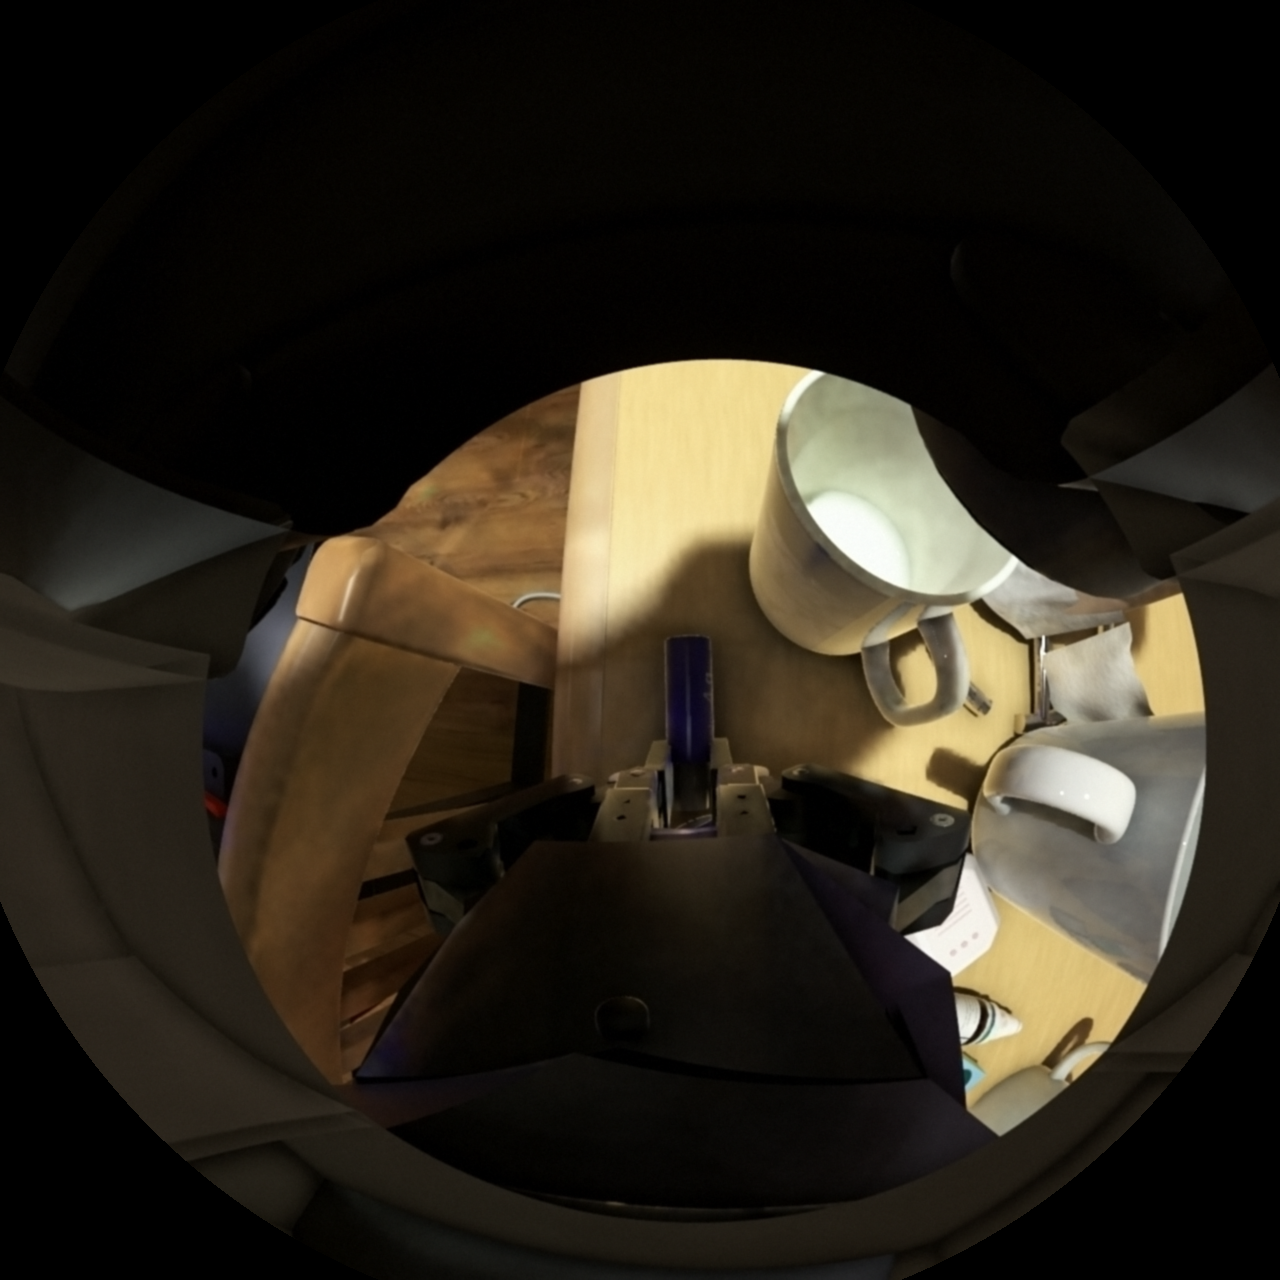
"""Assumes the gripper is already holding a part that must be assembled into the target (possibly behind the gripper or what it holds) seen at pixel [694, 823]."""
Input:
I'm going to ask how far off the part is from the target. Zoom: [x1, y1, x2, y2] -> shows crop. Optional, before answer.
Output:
[600, 650, 810, 860]
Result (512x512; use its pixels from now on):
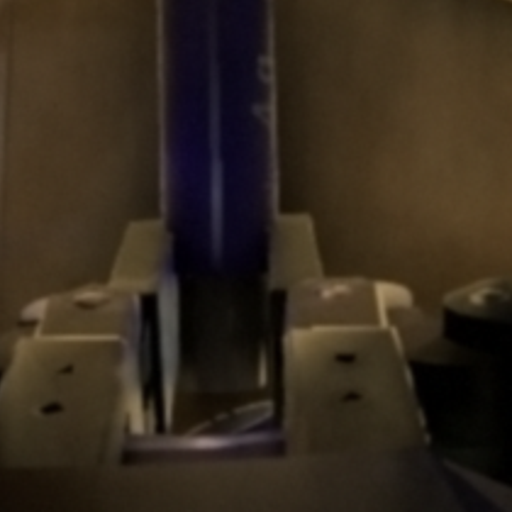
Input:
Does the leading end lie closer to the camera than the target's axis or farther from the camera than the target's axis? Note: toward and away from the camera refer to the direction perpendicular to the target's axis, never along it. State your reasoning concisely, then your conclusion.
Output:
Leading end at (222, 385), target at (229, 423)
Gap along the axis ≈ 7.3 mm
Pushed straight in, it lands at (239, 427)
Its miss has a component of 7.0 px closer to the camera
Scale that way ≈ 1.21 px/mm
Offset = 7.0 / 1.21 = 5.8 mm
Final answer: closer
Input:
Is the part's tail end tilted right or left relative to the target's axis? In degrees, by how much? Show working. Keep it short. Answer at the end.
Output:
Leading end at (222, 385)
50 mm back along its center line: (217, 68)
If it were straight, that would be at (105, 91)
The difference has a component of 112.5 px right
At about 6.36 px/mm, that's 112.5 / 6.36 = 17.7 mm
Its tail end leans asin(17.7 / 50) = 21° that way, so its leading end points left
Final answer: right, 21°
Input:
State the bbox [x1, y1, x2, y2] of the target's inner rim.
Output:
[185, 404, 273, 442]
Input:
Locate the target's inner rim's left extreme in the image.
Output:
(185, 440)
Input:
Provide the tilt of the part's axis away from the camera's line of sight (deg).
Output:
80°
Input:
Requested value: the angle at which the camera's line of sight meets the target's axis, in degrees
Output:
79°
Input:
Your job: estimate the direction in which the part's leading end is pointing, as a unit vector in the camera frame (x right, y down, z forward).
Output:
[0.01, 0.98, -0.19]
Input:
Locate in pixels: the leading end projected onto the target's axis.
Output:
(213, 383)
